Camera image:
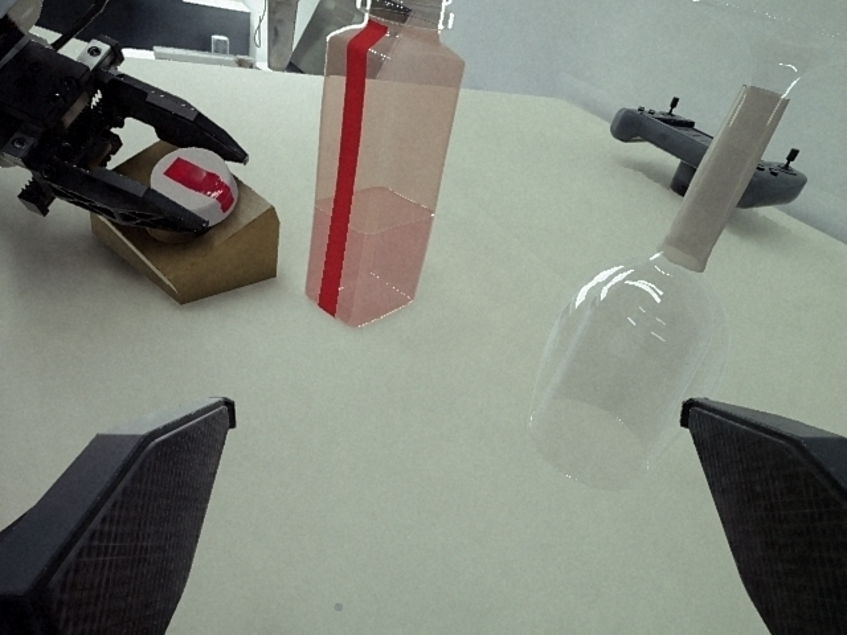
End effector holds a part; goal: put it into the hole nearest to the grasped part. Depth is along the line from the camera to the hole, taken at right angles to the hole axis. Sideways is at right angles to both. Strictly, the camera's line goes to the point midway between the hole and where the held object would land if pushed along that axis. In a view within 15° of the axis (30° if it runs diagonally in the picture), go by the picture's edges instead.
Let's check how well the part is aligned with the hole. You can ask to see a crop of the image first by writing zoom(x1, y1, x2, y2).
zoom(80, 90, 310, 320)
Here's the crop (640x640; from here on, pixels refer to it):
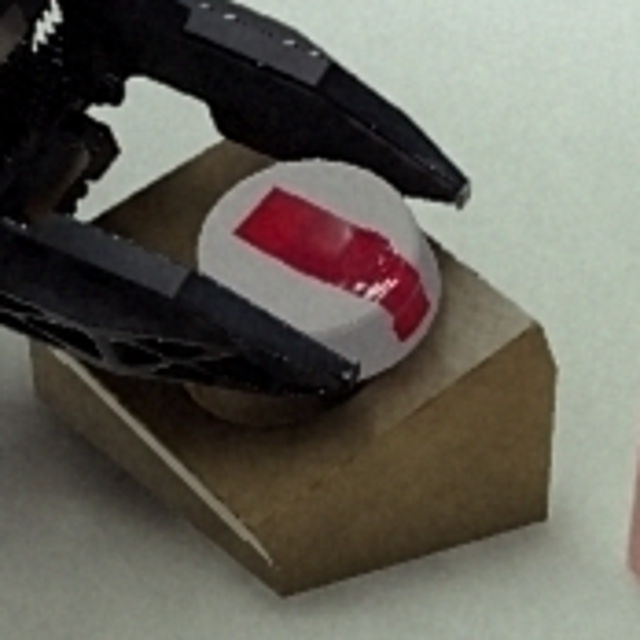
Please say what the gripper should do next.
Tilt the part's back end 12° away from the camera, pivoting on its leading end. Shift the part 10.0 mm left and 2.1 mm towards the camera. Then slide it straight in.
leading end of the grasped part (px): (329, 291)
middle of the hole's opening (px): (291, 336)
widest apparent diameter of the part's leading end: 225 px
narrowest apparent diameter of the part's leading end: 183 px
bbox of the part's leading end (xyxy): [216, 201, 440, 386]
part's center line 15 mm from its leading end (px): (308, 243)
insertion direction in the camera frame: [0.03, 0.51, 0.86]
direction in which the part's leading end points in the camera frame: [-0.11, 0.36, 0.92]
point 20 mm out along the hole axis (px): (247, 260)
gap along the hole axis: 4.4 mm
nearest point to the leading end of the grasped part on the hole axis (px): (281, 320)
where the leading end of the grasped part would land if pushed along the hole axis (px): (337, 307)
